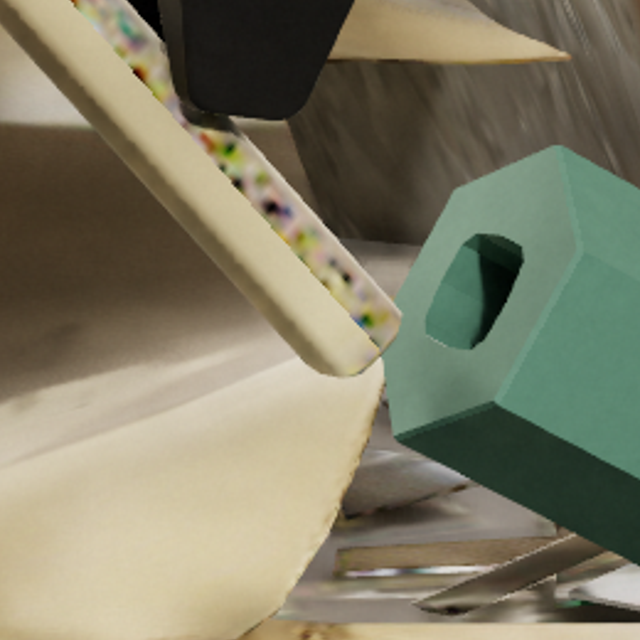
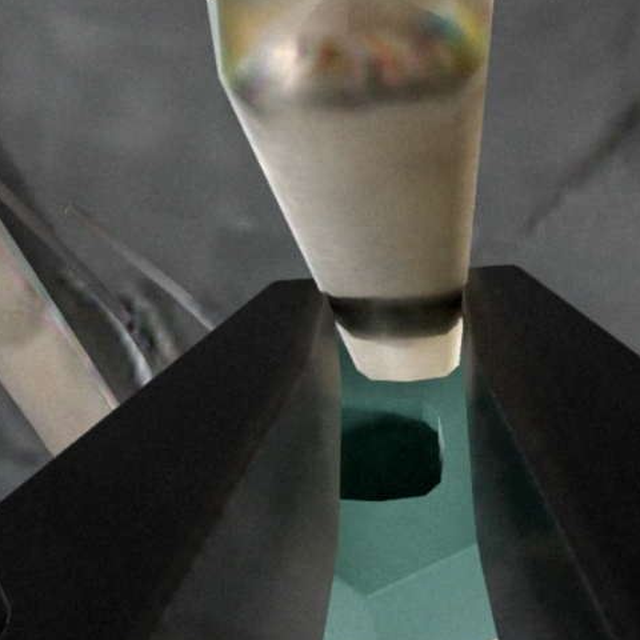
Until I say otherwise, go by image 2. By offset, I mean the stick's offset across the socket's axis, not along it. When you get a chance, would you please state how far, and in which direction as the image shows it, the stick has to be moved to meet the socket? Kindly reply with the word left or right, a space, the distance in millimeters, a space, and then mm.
left 4.0 mm

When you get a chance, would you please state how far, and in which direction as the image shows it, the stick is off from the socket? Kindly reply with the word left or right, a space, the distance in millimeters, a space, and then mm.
right 4.0 mm

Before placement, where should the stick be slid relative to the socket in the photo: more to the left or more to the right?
It should be slid more to the left.

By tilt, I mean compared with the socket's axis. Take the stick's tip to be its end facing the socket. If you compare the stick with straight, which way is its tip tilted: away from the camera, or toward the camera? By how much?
Away from the camera, 18.8 degrees

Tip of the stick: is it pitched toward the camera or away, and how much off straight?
Away, 18.8°

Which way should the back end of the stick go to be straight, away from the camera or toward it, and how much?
Away from the camera, 18.8 degrees.

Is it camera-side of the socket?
No.

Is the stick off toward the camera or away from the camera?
away from the camera
